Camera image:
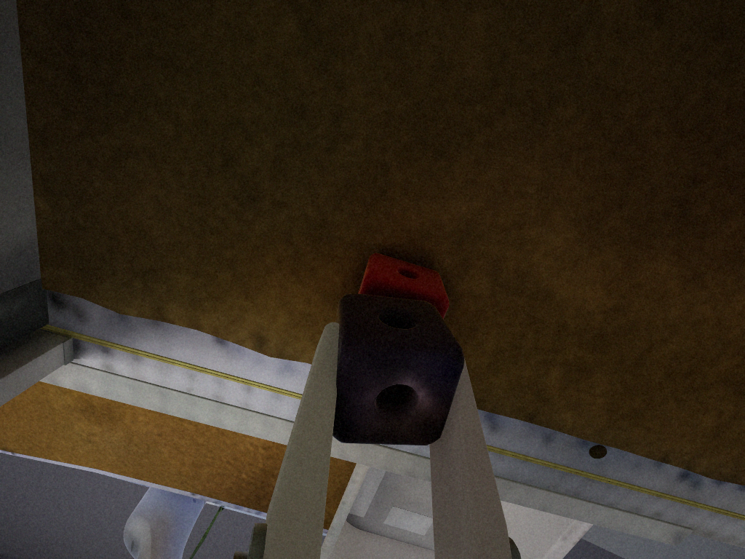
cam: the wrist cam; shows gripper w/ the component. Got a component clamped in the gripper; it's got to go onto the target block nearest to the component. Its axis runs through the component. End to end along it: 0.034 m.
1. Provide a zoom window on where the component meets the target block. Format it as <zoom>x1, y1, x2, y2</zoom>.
<zoom>230, 210, 470, 450</zoom>
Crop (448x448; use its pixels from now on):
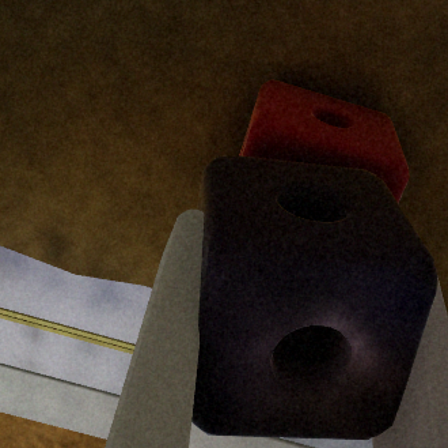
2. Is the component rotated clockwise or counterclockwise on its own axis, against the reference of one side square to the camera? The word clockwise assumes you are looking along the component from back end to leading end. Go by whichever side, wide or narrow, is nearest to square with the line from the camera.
clockwise
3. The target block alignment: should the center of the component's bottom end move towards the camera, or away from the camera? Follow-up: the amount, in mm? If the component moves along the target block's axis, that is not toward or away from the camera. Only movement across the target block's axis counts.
towards, 1.1 mm
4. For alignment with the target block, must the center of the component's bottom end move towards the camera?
yes
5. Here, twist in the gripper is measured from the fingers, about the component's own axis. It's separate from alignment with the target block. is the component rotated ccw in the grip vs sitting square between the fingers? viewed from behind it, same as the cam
yes
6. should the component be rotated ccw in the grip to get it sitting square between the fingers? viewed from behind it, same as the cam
no
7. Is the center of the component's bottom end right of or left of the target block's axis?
left
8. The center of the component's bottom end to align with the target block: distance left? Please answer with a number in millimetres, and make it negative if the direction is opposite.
-5.4
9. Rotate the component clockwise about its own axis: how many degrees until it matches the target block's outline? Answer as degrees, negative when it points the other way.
6
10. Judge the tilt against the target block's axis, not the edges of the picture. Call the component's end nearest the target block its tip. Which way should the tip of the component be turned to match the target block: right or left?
Right
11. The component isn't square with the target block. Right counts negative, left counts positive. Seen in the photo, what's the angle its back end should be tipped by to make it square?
11°
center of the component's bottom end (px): (278, 235)
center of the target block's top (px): (307, 219)
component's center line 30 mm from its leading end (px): (306, 340)
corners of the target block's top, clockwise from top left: (253, 127), (410, 174), (355, 302), (212, 260)
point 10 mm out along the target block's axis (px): (306, 246)
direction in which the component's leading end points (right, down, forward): [-0.12, -0.38, 0.92]
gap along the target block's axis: 5.1 mm
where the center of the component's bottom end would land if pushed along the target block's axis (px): (280, 222)
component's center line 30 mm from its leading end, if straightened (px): (267, 339)
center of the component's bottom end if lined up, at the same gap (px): (307, 232)
